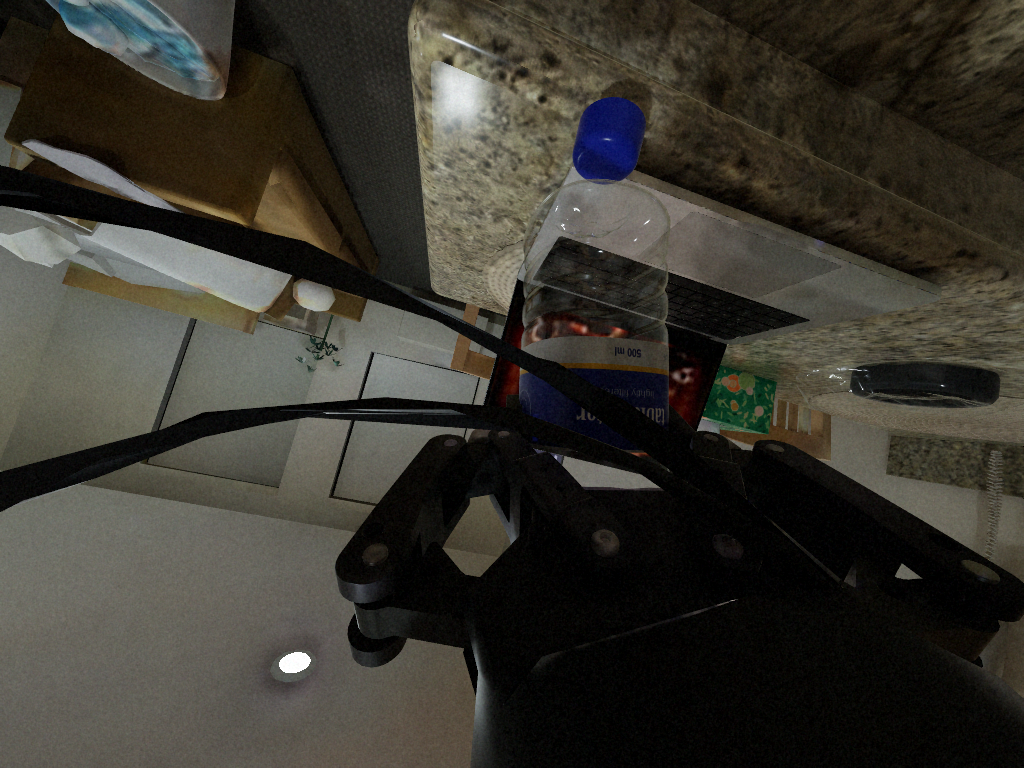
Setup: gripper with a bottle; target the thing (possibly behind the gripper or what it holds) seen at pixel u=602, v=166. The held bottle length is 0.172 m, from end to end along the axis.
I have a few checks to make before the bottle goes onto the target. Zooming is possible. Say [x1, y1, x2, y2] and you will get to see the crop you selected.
[410, 70, 720, 380]
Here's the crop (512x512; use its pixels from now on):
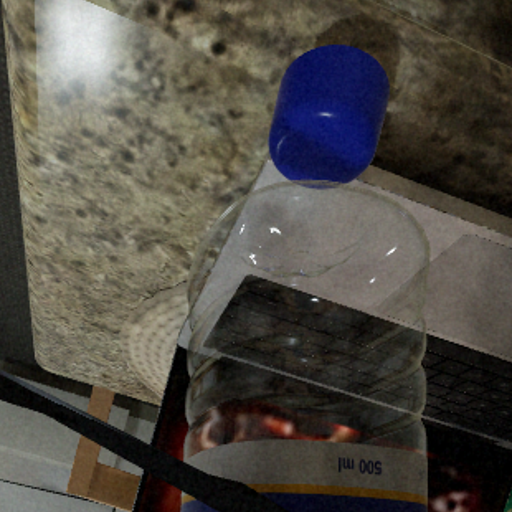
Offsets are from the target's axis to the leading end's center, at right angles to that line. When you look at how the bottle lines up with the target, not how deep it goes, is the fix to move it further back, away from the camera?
No
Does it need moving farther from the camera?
No.
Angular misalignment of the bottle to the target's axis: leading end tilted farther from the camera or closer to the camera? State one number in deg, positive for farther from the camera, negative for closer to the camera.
-2
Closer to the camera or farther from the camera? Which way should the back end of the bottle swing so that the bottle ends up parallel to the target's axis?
Closer
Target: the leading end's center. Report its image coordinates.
(301, 237)
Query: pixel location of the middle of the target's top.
(317, 158)
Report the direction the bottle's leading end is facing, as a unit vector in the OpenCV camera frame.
[0.04, -1.00, 0.08]
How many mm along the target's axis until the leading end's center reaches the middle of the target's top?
22.2 mm
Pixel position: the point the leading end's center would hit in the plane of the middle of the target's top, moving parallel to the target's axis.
(317, 166)
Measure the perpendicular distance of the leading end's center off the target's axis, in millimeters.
3.0 mm
